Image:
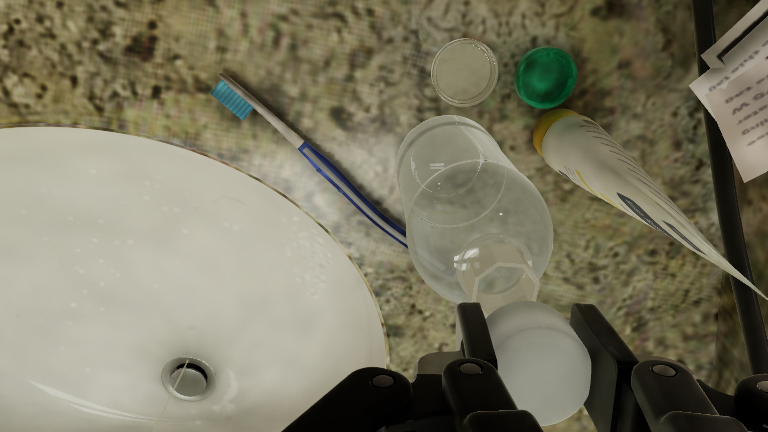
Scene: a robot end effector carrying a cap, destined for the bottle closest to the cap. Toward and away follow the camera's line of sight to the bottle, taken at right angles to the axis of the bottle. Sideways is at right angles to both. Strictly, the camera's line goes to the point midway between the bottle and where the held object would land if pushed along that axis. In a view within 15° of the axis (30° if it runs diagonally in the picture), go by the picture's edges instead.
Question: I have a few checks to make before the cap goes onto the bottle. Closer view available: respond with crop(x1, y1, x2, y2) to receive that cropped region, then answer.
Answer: crop(390, 180, 610, 400)
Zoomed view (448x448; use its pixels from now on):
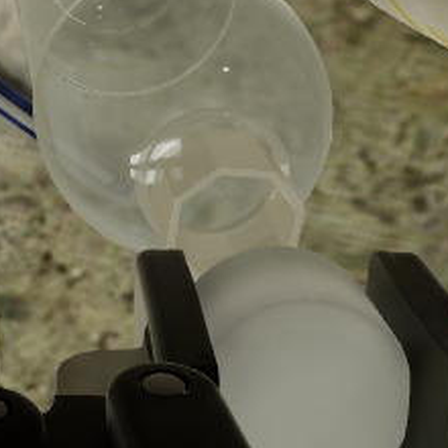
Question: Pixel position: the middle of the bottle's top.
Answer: (234, 229)
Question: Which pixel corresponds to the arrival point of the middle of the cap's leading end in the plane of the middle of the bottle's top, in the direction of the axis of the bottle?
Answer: (228, 236)
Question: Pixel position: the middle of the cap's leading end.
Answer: (273, 342)
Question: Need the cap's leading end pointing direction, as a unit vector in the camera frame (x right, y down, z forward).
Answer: [0.04, -0.18, 0.98]
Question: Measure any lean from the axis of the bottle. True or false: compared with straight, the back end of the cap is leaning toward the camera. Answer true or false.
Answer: true
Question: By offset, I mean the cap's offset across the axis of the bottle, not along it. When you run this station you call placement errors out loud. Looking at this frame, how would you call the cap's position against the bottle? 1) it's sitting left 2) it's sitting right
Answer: 1
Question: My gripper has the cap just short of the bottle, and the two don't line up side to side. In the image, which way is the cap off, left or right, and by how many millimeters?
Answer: Left, 1 mm
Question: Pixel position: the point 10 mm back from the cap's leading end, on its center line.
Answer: (288, 373)
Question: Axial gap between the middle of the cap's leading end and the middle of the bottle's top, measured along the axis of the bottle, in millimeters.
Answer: 30 mm
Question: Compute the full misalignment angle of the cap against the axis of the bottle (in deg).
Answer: 11
